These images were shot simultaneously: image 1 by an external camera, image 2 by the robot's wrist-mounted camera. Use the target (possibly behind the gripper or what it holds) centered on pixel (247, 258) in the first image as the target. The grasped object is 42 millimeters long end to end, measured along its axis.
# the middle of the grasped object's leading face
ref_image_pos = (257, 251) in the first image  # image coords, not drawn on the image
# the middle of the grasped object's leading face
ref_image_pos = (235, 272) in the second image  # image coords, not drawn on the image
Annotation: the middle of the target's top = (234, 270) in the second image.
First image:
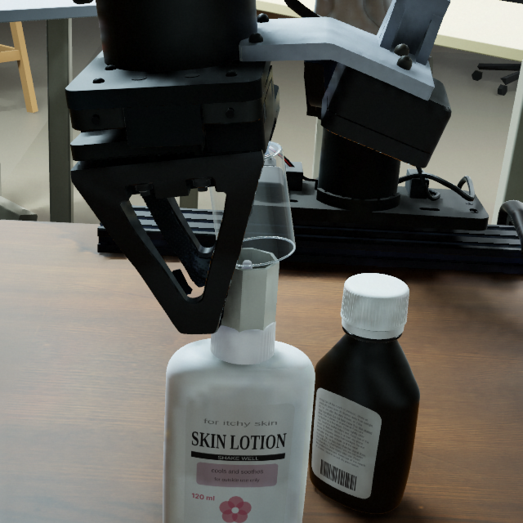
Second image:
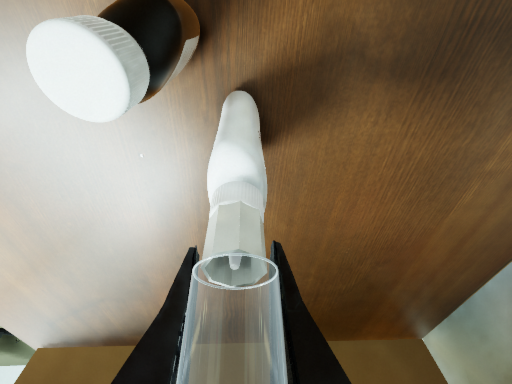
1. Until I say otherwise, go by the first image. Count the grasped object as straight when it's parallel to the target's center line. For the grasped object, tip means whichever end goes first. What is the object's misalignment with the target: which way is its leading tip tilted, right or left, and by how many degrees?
Right, 10 degrees

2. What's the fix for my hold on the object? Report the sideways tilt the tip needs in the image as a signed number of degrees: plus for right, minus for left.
-10°

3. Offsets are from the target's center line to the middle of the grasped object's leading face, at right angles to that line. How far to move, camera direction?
0.6 mm away from the camera.
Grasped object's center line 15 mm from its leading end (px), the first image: (252, 216)
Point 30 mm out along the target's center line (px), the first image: (251, 187)
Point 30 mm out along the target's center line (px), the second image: (230, 362)
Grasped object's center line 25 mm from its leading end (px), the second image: (233, 355)
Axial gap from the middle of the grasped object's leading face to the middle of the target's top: 3.5 mm
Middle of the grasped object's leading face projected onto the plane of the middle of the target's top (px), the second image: (236, 264)
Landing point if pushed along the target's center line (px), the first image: (256, 259)

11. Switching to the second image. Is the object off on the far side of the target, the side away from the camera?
No
